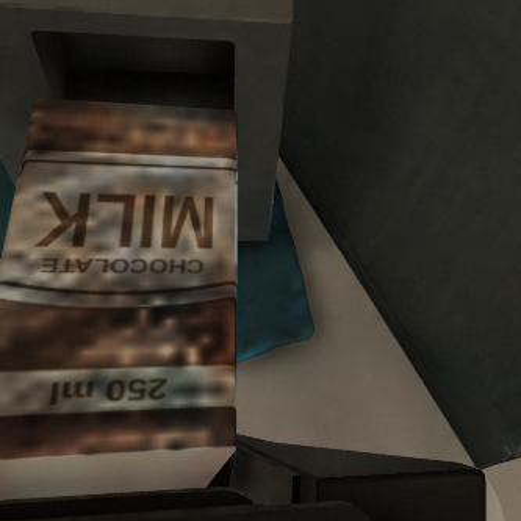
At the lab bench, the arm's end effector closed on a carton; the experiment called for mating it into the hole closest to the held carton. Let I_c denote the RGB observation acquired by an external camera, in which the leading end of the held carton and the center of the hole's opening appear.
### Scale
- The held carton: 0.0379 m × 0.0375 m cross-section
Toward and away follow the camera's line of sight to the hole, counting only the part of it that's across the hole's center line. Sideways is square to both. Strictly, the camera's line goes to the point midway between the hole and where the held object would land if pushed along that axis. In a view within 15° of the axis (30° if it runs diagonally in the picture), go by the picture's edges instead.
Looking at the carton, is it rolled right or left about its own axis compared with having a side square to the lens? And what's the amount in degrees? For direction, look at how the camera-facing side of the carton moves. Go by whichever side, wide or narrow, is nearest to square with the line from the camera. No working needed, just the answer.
Left, 3°

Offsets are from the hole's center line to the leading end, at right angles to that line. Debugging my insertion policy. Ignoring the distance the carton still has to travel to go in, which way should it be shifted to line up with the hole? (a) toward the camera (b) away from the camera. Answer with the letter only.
a

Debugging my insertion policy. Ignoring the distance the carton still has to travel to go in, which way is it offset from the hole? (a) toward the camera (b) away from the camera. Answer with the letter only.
b

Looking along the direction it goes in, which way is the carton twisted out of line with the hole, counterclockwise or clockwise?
It's twisted 4° clockwise out of line.

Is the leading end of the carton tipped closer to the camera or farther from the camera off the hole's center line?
Farther

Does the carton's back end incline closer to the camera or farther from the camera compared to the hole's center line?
Closer
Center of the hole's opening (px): (142, 82)
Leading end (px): (138, 165)
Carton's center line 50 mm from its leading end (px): (116, 381)
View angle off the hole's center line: 61°
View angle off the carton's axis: 50°
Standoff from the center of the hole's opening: 18.7 mm
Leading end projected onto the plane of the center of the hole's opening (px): (144, 88)
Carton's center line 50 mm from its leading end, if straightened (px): (116, 408)
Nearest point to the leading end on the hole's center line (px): (135, 160)
